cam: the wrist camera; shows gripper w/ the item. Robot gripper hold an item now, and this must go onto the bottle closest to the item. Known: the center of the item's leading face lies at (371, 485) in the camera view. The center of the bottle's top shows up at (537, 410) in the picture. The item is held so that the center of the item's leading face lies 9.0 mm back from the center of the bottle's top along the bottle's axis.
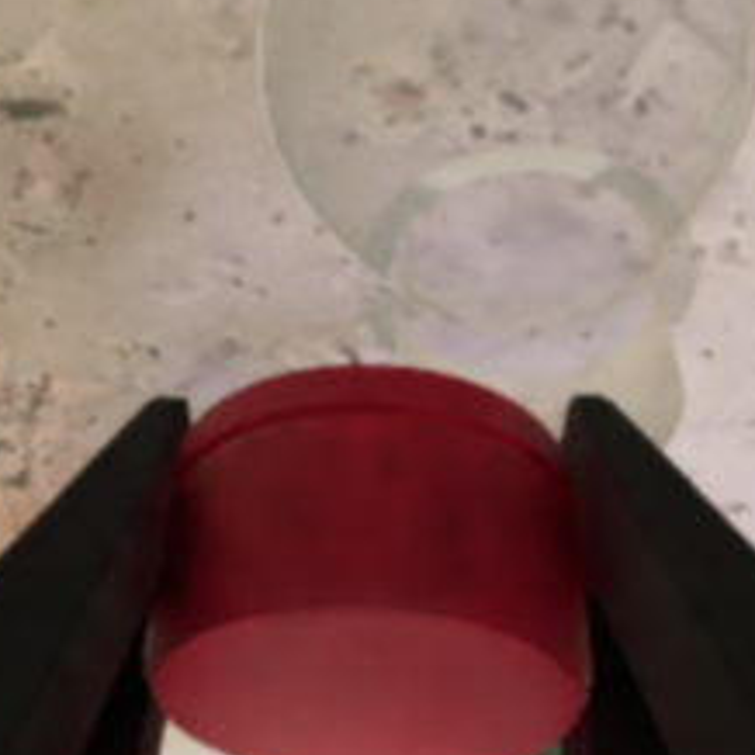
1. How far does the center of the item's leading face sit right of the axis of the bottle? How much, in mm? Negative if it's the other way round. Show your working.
Leading end at (371, 485), bottle at (537, 410)
Gap along the axis ≈ 9.0 mm
Pushed straight on, it lands at (374, 401)
Its miss has a component of 162.5 px left
Scale that way ≈ 11.51 px/mm
Offset = 162.5 / 11.51 = 14.1 mm
=> -14.1

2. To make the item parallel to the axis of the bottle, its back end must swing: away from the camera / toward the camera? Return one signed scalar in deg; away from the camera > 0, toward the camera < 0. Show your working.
If it were straight, the item would be seen about 54° from end-on
It's seen about 58° from end-on
Its back end leans 58 - 54 = 4° away from the camera, so its leading end points toward the camera
=> -4

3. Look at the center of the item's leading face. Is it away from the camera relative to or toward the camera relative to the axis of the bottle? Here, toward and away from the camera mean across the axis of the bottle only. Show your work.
Leading end at (371, 485), bottle at (537, 410)
Gap along the axis ≈ 9.0 mm
Pushed straight on, it lands at (374, 401)
Its miss has a component of 11.7 px toward the camera
Scale that way ≈ 7.53 px/mm
Offset = 11.7 / 7.53 = 1.6 mm
=> Toward

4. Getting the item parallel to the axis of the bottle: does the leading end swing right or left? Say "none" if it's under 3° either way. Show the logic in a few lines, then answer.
Leading end at (371, 485)
10 mm back along its center line: (367, 602)
If it were straight, that would be at (366, 597)
The difference has a component of 1.0 px right
At about 13.39 px/mm, that's 1.0 / 13.39 = 0.1 mm
Its back end leans asin(0.1 / 10) = 1° that way, so its leading end points left
=> none
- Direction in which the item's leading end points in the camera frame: [0.05, -0.70, 0.72]
